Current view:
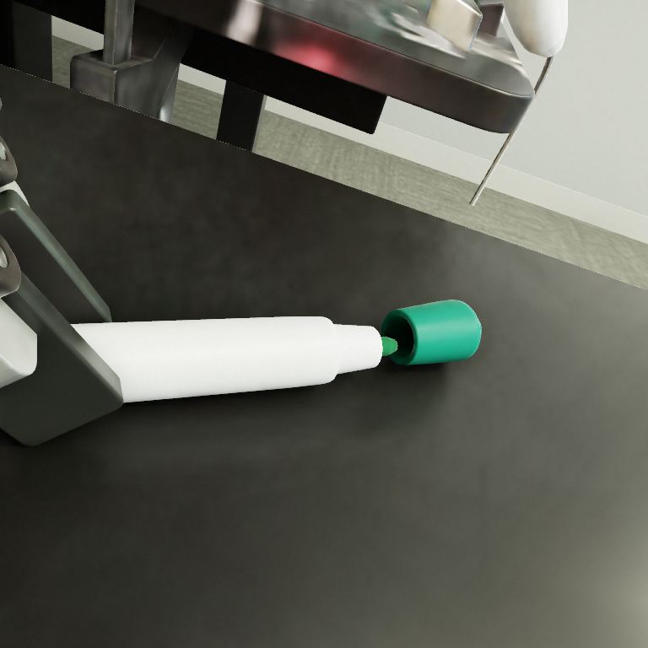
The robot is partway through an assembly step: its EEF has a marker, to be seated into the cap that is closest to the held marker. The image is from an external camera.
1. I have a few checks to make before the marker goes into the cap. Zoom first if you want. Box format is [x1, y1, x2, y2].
[230, 180, 480, 430]
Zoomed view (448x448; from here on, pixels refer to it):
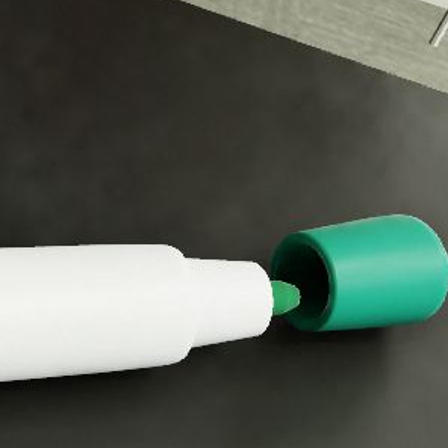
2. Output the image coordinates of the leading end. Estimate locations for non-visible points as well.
[295, 296]
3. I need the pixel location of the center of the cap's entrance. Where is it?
[301, 282]
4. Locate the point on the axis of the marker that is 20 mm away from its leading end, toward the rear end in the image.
[177, 303]
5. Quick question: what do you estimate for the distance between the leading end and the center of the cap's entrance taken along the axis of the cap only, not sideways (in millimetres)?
3.3
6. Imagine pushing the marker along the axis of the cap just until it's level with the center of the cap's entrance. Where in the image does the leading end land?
[312, 294]
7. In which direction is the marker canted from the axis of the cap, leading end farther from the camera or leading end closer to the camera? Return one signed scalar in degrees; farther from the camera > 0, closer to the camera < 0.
-4.3
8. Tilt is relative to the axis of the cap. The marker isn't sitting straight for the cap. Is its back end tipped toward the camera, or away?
Away
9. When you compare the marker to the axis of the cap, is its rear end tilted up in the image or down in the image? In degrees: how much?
3.5 degrees up
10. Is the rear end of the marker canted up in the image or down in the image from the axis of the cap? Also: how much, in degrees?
3.5 degrees up
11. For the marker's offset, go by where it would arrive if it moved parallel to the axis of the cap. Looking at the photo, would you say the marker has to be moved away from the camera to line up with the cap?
Yes
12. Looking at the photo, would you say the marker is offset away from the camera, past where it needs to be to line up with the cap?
No
